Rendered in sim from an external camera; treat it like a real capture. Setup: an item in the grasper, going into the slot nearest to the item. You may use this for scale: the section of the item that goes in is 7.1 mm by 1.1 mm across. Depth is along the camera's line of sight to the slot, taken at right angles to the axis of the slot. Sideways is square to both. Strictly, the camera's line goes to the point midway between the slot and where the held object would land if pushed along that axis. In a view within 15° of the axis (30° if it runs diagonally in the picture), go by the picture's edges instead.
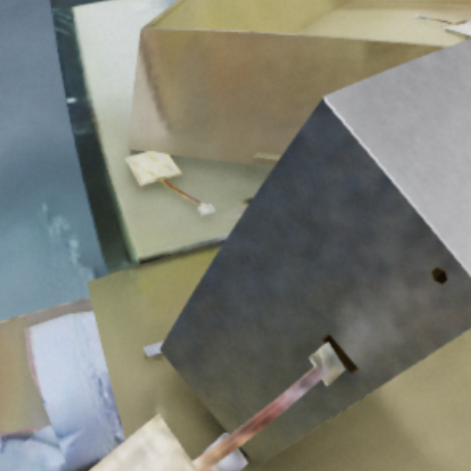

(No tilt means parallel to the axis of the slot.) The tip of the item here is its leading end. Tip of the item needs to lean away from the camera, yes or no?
No

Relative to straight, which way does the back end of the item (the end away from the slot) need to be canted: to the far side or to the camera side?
Far side

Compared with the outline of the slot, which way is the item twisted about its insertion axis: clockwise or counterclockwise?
It's twisted clockwise.

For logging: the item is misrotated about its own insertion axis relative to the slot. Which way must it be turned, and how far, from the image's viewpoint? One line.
counterclockwise 14 degrees
